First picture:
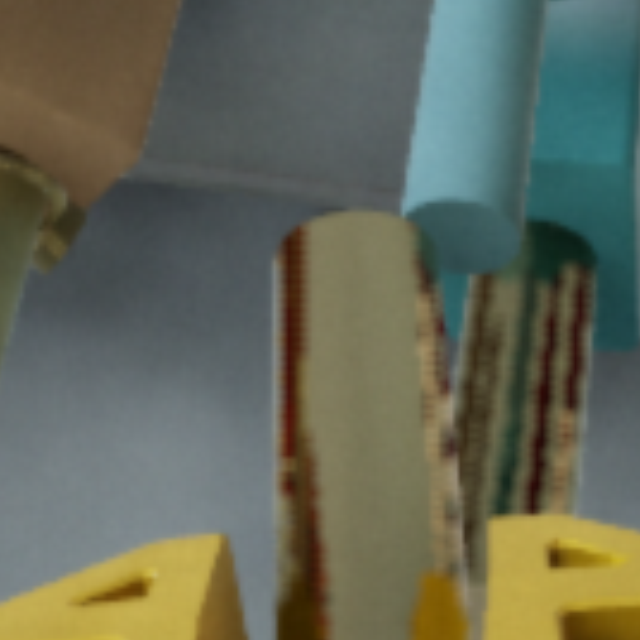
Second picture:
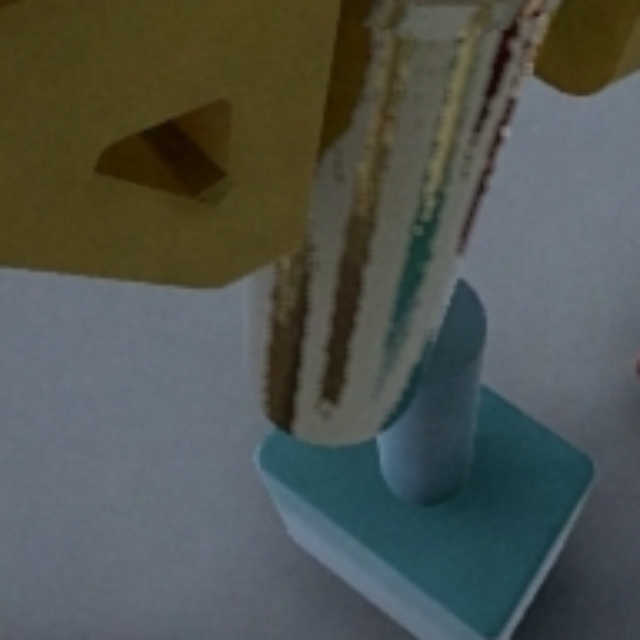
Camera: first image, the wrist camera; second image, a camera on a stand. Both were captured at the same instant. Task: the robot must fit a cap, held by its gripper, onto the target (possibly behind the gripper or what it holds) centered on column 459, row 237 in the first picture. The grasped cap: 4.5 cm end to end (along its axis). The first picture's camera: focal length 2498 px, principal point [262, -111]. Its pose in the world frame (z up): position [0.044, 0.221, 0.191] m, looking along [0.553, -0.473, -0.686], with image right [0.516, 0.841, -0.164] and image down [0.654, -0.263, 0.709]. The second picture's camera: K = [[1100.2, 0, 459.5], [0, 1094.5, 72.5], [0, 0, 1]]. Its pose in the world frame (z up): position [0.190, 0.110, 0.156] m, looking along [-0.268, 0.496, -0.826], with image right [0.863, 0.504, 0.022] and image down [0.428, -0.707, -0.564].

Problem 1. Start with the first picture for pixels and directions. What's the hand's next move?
Tilt the cap's rear end 10.0° left, pivoting on its leading end. Shift the cap 7 mm right and 1 mm towards the camera. Then push it straight on.
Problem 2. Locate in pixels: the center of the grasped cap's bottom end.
[356, 262]
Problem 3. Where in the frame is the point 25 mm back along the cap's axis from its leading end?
[369, 561]
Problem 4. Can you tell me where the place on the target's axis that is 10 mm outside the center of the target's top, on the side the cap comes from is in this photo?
[443, 348]
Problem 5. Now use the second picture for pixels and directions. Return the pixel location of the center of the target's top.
[424, 323]
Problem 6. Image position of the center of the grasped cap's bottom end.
[334, 359]
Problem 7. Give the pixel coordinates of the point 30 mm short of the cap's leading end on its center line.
[383, 98]
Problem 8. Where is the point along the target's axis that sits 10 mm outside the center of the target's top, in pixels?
[424, 268]
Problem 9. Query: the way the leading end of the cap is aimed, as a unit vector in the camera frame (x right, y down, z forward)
[-0.17, 0.63, 0.75]
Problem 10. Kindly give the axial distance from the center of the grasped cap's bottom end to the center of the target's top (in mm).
3 mm
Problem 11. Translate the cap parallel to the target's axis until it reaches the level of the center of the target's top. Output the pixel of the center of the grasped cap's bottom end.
[337, 374]
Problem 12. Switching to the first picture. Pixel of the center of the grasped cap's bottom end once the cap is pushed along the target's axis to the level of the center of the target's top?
[362, 228]
